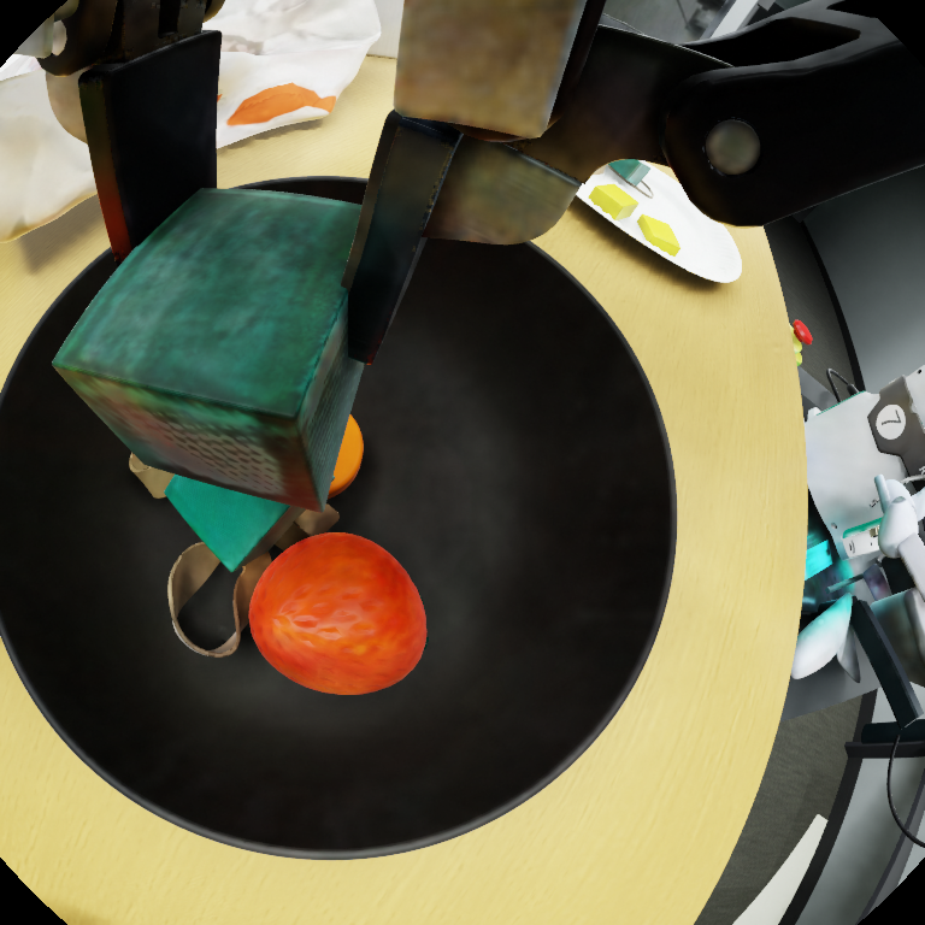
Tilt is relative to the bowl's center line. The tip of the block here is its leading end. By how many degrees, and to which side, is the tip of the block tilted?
2° to the right
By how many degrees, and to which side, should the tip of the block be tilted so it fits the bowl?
2° to the left
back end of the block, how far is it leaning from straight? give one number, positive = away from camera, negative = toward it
+3°
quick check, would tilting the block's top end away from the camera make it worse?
yes
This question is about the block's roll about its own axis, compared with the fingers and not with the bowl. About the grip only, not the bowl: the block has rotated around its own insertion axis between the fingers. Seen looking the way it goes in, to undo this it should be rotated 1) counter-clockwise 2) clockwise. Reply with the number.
2
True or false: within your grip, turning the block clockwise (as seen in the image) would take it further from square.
False
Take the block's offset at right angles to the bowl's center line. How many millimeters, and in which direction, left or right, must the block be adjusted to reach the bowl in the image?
12 mm, right
